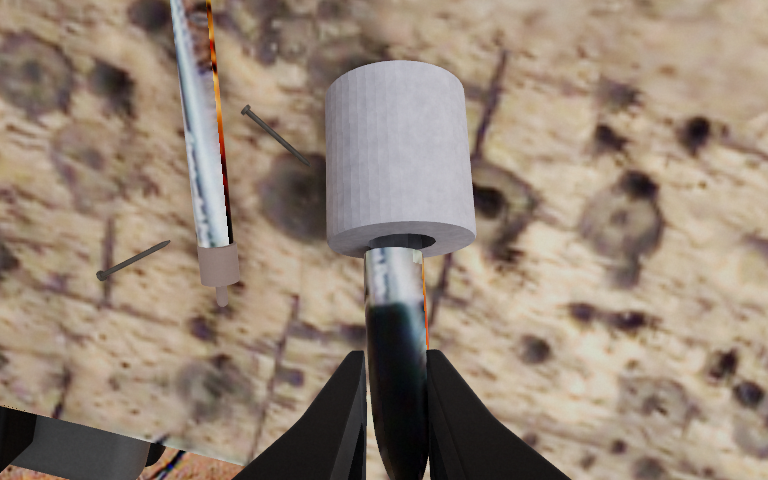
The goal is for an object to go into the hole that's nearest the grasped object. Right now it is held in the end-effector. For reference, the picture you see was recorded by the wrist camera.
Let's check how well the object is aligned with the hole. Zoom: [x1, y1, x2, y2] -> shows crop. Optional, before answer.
[240, 190, 530, 480]
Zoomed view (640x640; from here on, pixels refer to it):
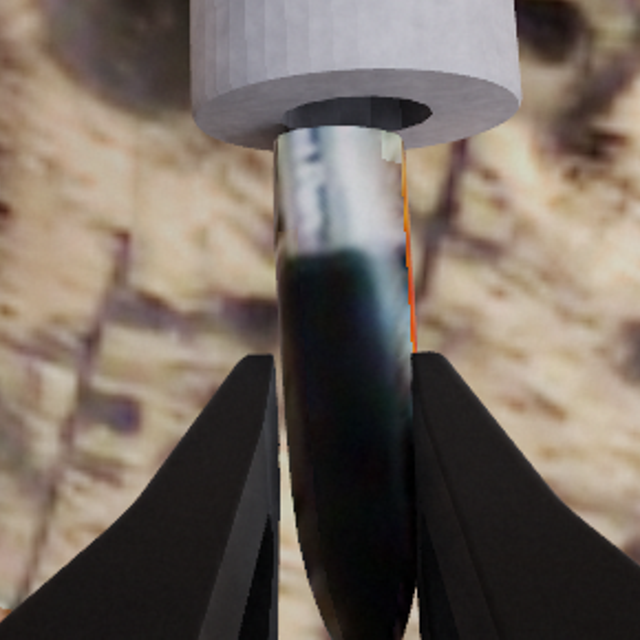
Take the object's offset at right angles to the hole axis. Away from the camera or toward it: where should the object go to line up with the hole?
Toward it
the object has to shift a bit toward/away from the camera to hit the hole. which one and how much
toward, 5 mm
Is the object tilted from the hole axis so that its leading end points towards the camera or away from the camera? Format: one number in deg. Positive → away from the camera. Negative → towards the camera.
-1
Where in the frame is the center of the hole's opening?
(356, 117)
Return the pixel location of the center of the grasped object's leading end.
(338, 139)
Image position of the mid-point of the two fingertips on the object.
(343, 403)
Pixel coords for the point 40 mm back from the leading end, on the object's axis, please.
(354, 552)
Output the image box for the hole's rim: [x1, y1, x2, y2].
[281, 96, 431, 135]
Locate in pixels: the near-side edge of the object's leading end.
(337, 123)
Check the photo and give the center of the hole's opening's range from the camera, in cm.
11.8 cm
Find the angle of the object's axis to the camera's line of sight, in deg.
77°
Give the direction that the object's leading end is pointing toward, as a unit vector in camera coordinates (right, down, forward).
[-0.03, -0.97, 0.25]
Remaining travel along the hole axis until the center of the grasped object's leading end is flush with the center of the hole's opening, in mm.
1 mm
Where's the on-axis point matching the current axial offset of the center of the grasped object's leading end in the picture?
(356, 126)
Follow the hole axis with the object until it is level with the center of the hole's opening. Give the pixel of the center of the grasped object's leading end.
(337, 130)
